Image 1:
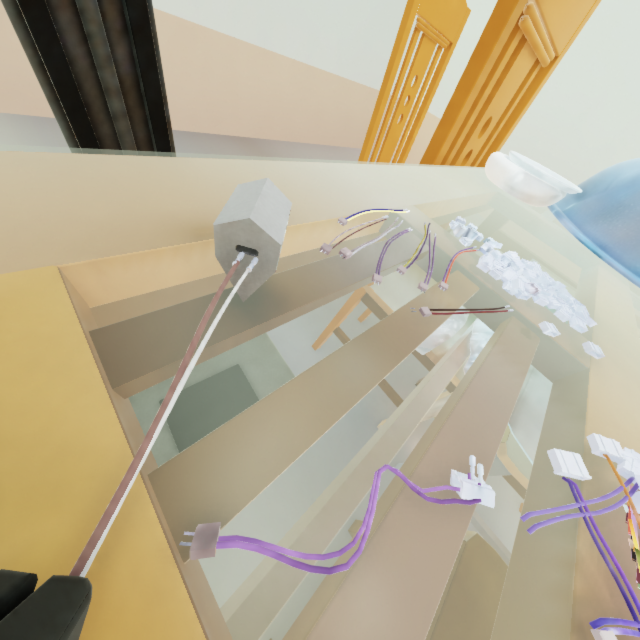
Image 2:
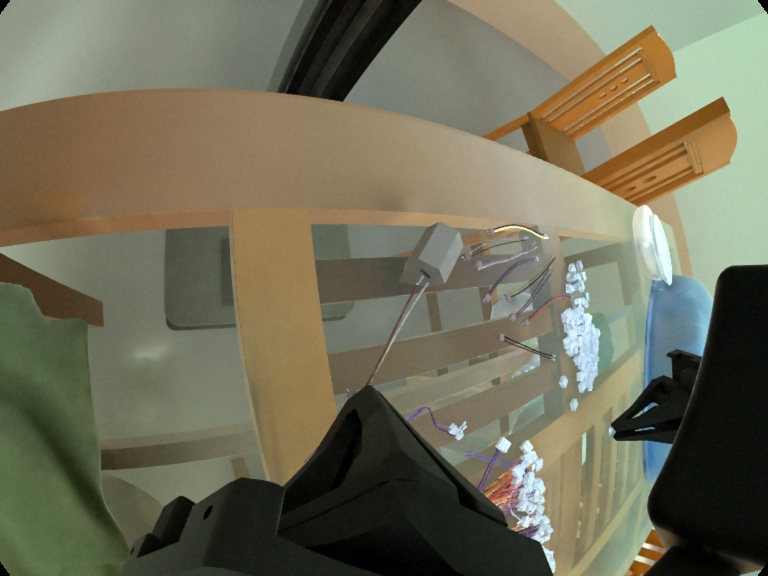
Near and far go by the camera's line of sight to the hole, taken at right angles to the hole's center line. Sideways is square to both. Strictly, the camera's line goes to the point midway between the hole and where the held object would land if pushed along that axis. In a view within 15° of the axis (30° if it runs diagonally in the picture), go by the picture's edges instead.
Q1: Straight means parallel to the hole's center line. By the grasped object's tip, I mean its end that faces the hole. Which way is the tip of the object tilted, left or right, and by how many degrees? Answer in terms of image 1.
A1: Right, 5 degrees

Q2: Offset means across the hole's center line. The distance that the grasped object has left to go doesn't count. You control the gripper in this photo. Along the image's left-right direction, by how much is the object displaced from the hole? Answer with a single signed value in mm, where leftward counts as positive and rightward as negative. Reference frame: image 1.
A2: -1.3 mm

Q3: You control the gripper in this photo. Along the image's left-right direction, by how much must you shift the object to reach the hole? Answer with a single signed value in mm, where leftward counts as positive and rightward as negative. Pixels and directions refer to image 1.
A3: +1.3 mm

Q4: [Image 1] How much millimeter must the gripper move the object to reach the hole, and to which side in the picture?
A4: 1.3 mm to the left

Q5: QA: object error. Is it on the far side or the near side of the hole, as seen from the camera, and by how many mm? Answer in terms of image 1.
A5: Near side, 0.9 mm

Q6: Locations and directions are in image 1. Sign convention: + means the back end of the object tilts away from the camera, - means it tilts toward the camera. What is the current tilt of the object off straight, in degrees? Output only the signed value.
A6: -6

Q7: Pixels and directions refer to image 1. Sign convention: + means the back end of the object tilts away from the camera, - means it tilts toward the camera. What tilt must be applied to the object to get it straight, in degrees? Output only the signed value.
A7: +6
